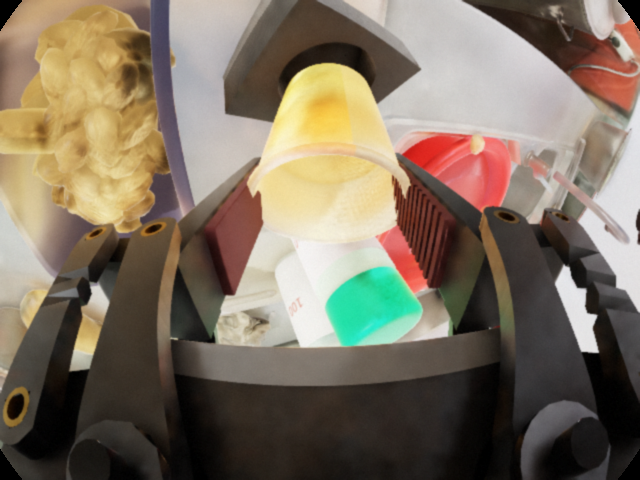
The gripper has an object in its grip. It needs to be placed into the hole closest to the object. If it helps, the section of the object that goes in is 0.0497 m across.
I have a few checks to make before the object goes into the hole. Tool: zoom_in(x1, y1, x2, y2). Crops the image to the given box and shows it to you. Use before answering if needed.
zoom_in(130, 0, 450, 320)
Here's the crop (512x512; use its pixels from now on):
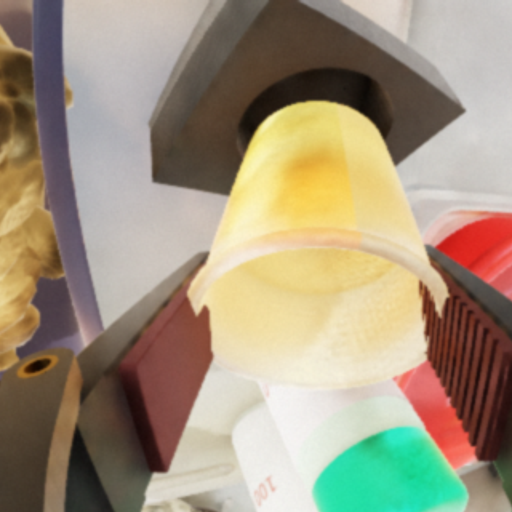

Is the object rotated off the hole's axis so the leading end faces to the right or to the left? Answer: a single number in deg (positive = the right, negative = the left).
10

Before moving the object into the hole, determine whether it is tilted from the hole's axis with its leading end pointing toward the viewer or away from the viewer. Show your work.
If it were straight, the object would be seen about 49° from end-on
It's seen about 33° from end-on
Its tail end leans 49 - 33 = 16° toward the viewer, so its leading end points away from the viewer
Answer: Away

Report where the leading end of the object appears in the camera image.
[317, 157]

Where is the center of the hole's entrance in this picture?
[317, 131]

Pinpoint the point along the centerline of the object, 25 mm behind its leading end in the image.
[317, 203]

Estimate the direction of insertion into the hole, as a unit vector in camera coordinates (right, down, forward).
[-0.23, -0.95, 0.21]

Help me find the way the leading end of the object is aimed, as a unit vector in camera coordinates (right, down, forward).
[0.02, -0.90, 0.44]

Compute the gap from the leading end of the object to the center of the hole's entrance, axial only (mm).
11.0 mm

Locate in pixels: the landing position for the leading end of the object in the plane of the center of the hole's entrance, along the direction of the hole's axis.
[309, 136]

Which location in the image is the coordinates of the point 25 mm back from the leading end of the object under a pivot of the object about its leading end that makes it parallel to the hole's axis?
[337, 214]

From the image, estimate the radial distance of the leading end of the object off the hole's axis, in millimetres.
3.5 mm
